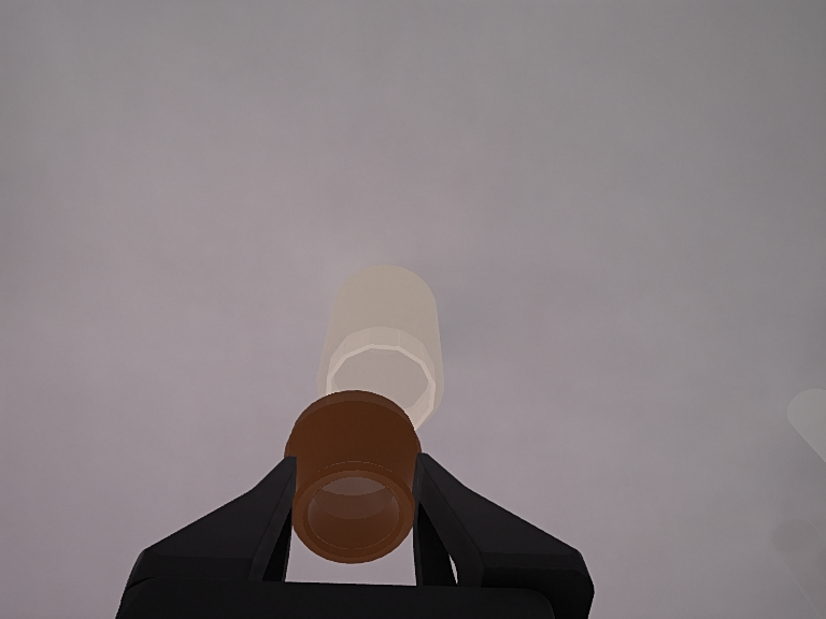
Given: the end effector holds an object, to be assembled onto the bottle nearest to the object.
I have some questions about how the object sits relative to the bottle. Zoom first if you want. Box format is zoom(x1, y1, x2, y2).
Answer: zoom(190, 300, 470, 580)
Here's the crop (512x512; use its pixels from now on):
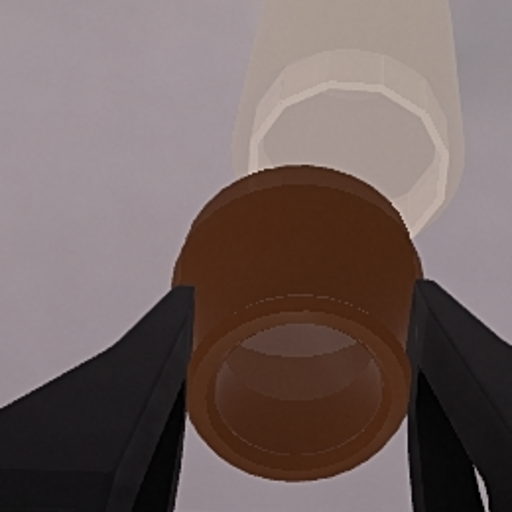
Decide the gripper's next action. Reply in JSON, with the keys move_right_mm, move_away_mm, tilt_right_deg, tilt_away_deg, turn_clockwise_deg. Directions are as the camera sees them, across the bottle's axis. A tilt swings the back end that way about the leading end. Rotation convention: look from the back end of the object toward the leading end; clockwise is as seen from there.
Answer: {"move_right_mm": 6.9, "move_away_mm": -12.5, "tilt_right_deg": -4, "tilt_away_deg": 0, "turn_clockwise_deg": 0}
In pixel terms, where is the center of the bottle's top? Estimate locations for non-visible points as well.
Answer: (347, 171)
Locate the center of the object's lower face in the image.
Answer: (298, 264)
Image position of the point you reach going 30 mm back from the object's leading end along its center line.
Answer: (299, 381)
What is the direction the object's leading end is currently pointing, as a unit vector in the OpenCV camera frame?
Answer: [-0.08, -0.41, 0.91]
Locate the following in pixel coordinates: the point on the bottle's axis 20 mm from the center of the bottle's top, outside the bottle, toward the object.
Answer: (343, 234)
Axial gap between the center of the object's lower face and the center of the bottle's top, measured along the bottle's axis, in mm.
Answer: 11 mm
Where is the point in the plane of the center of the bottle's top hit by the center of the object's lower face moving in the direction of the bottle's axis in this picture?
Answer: (302, 230)
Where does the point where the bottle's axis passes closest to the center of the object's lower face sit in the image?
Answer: (345, 203)
